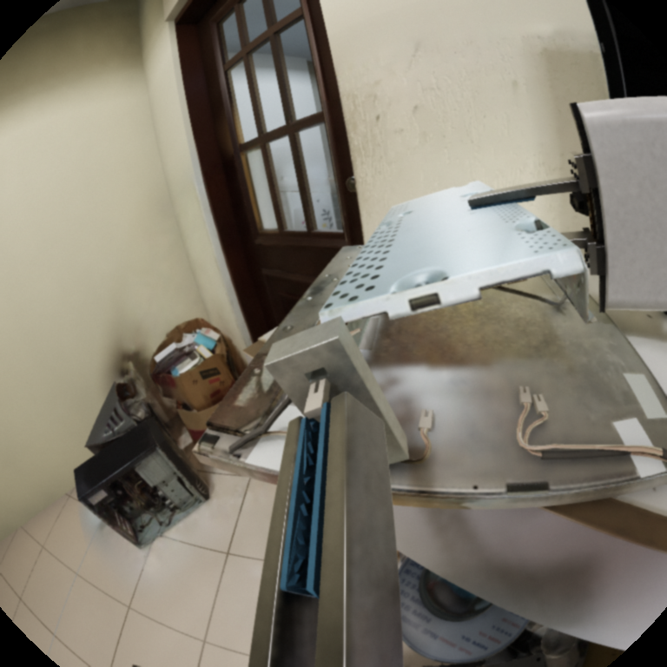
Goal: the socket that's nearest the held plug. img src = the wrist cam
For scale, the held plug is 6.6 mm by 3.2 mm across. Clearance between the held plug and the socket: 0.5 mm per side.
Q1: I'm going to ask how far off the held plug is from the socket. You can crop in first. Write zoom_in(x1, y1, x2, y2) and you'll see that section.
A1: zoom_in(270, 330, 370, 430)
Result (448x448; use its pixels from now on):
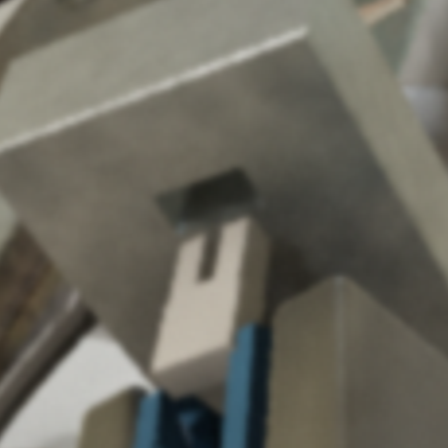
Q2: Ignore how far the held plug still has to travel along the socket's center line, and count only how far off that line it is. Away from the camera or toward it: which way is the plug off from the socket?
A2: away
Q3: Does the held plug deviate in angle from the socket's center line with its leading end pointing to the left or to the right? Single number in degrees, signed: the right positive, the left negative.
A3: 1
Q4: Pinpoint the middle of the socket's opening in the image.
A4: (209, 201)
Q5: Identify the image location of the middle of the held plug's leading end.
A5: (226, 243)
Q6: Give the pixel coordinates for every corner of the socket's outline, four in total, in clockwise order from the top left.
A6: (151, 197), (241, 166), (267, 206), (178, 235)
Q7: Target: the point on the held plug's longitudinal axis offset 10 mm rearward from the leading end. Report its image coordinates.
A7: (207, 339)
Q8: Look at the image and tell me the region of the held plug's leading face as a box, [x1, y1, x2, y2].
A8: [179, 213, 273, 271]
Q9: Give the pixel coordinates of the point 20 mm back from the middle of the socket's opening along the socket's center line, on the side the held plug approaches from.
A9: (172, 406)
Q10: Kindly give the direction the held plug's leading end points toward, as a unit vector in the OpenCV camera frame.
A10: [0.09, -0.53, 0.85]
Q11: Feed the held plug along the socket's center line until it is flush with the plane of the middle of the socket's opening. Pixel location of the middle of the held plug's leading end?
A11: (229, 224)
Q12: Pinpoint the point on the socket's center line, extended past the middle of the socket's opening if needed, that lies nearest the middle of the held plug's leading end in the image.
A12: (205, 220)
